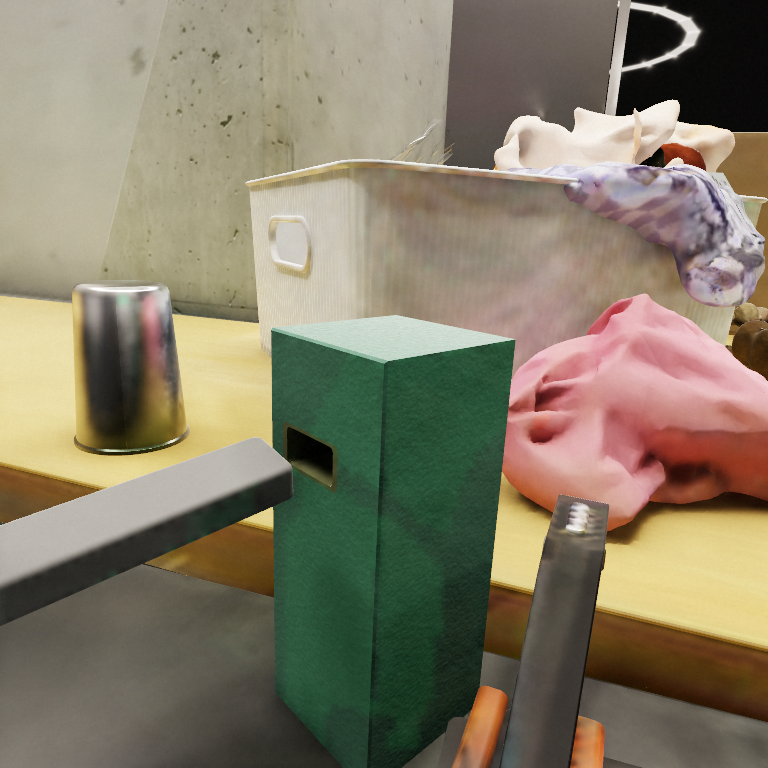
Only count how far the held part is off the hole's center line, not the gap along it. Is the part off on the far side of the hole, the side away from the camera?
No
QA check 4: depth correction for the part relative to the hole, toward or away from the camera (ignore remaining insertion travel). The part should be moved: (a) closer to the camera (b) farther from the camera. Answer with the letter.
b
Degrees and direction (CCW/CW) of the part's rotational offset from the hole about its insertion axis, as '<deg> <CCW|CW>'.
6 CW
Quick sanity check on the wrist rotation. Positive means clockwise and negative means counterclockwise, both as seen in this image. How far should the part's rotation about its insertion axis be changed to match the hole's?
-6°
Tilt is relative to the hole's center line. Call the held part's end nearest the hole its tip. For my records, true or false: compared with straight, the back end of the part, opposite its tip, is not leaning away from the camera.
False
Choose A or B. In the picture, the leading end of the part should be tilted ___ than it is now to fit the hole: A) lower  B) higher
A
